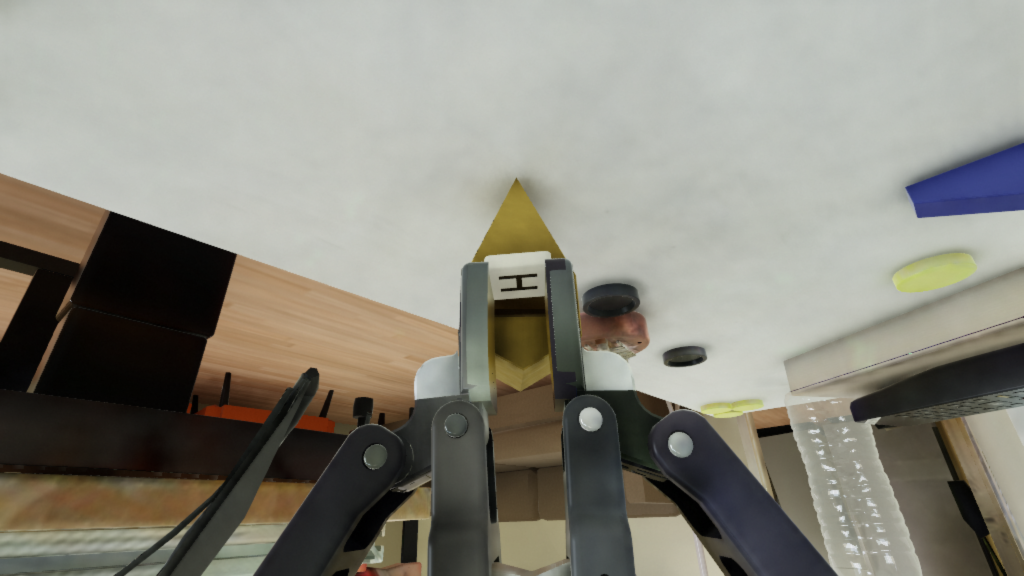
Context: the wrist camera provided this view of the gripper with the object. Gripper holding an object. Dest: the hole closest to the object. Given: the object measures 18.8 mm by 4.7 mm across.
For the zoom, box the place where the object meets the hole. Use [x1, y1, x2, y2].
[420, 210, 560, 350]
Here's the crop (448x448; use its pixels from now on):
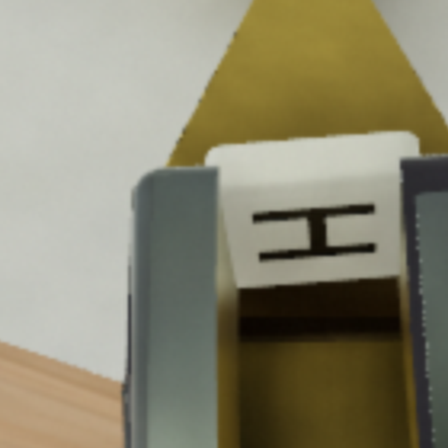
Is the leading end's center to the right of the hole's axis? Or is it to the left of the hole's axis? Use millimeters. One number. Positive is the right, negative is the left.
-0.6
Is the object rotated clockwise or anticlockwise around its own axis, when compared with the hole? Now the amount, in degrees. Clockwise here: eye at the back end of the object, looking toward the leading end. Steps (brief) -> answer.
Across its leading end, its midline runs from (226, 271) to (417, 256)
Matched to the hole, that would run from (226, 269) to (417, 259)
So it's rolled about 2° anticlockwise
Answer: 2° anticlockwise
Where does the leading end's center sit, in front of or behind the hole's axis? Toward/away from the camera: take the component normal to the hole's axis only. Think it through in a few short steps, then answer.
Leading end at (321, 264), hole at (324, 301)
Gap along the axis ≈ 1.4 mm
Pushed straight in, it lands at (321, 270)
Its miss has a component of 30.8 px away from the viewer
Scale that way ≈ 9.19 px/mm
Offset = 30.8 / 9.19 = 3.4 mm
Answer: behind
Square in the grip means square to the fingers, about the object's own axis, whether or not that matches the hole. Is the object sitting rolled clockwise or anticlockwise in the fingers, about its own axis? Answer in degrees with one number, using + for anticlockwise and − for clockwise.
2
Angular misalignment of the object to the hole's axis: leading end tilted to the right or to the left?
right
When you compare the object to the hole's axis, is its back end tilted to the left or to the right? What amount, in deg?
5° left
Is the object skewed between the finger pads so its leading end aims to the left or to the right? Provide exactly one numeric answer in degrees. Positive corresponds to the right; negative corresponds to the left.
0
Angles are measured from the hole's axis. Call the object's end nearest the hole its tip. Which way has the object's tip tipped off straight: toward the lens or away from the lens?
Toward the lens, by 3°.
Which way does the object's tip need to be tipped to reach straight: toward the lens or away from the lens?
Away from the lens, by 3°.
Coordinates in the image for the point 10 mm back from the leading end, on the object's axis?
(316, 210)
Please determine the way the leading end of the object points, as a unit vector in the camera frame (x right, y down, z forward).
[0.06, 0.50, 0.86]
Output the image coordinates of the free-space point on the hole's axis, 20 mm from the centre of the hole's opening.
(333, 202)
